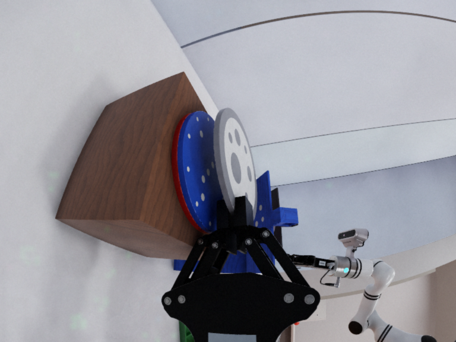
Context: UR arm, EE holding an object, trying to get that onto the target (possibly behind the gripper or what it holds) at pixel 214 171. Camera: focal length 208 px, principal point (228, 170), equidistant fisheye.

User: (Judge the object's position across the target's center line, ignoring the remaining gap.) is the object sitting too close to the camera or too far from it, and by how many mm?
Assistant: too far from the camera, 11.3 mm
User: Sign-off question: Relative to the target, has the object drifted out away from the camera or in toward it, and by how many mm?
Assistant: Out away from the camera, 11.3 mm
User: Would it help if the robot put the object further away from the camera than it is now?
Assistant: No
